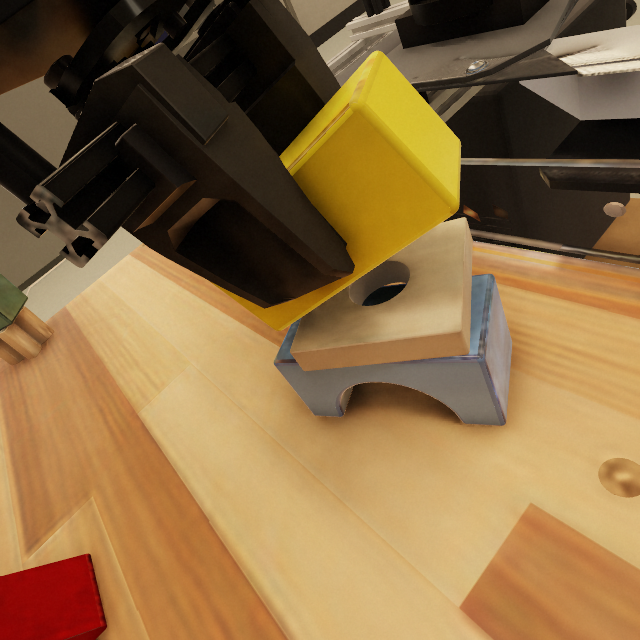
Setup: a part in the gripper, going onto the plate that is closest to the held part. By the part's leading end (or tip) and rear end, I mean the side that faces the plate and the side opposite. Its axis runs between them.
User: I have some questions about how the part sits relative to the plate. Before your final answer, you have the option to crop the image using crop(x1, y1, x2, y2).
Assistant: crop(160, 80, 540, 460)
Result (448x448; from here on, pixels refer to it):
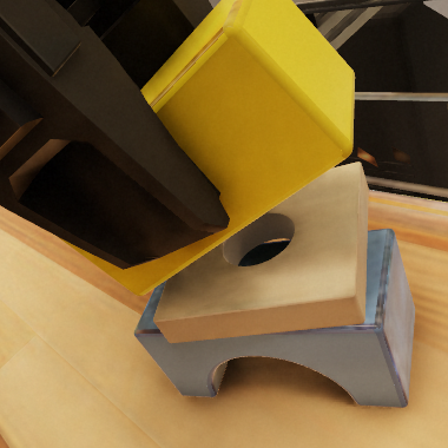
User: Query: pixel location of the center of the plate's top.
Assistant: (258, 238)
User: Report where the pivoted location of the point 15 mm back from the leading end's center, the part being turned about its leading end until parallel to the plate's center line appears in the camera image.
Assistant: (210, 139)
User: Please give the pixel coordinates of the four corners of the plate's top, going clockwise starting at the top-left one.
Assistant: (193, 200), (361, 159), (358, 294), (149, 322)
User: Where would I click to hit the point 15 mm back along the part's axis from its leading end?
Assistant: (187, 152)
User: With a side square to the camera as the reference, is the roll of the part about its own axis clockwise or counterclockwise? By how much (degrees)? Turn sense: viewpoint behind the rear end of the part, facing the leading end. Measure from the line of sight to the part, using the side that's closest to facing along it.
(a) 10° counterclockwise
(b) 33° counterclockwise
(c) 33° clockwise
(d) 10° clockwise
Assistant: c
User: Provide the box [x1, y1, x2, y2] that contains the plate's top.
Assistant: [149, 159, 361, 322]
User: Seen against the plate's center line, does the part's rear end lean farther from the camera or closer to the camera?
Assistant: Farther
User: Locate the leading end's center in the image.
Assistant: (239, 198)
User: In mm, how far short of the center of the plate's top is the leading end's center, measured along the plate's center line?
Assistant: 12.5 mm
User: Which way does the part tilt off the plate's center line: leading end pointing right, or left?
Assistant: Right
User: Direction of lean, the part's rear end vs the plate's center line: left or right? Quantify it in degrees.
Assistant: Left, 21°
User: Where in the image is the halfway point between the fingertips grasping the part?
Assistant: (203, 180)
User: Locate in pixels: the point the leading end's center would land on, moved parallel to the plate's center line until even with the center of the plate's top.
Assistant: (259, 240)
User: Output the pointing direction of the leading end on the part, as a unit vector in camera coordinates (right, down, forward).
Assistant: [0.74, 0.57, 0.37]
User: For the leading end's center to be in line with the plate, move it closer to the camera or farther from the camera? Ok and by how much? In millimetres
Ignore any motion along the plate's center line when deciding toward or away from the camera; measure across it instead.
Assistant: Farther, 0.8 mm
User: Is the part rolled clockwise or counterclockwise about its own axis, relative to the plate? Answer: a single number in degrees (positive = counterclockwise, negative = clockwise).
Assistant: 1
